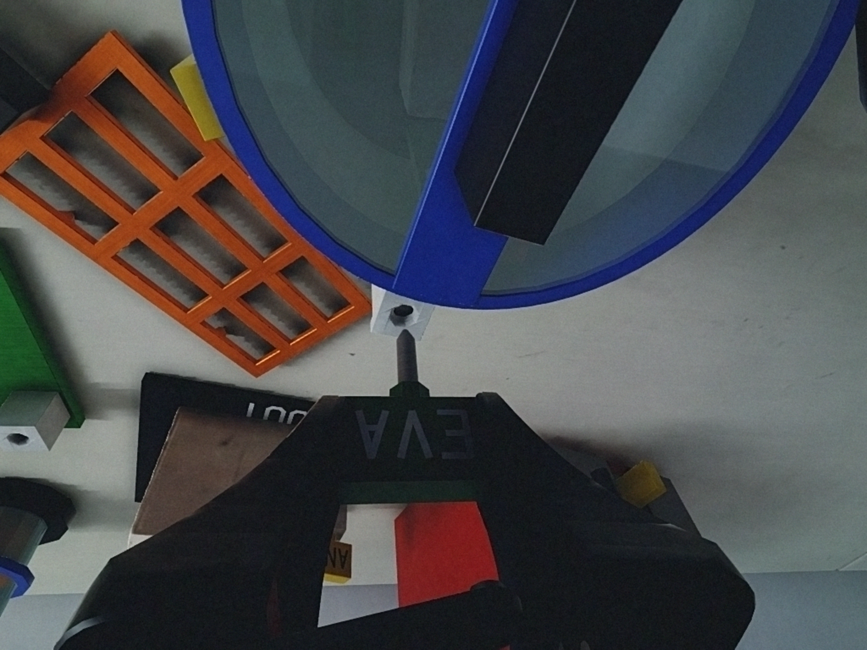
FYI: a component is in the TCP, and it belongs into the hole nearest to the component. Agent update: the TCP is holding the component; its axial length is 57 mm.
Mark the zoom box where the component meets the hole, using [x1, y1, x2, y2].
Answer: [340, 290, 450, 400]
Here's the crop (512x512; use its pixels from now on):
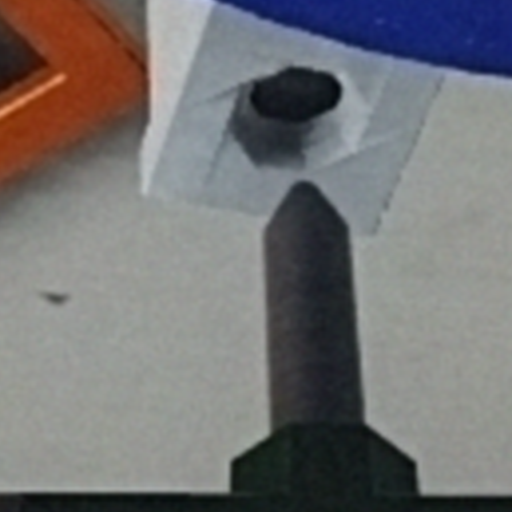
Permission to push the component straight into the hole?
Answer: Yes. It's lined up and straight, so guide it straight in.
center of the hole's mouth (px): (300, 118)
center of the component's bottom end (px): (303, 190)
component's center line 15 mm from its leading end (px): (312, 342)
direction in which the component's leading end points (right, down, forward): [-0.08, -0.64, 0.76]
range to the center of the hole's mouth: 15.6 cm
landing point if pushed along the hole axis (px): (296, 123)
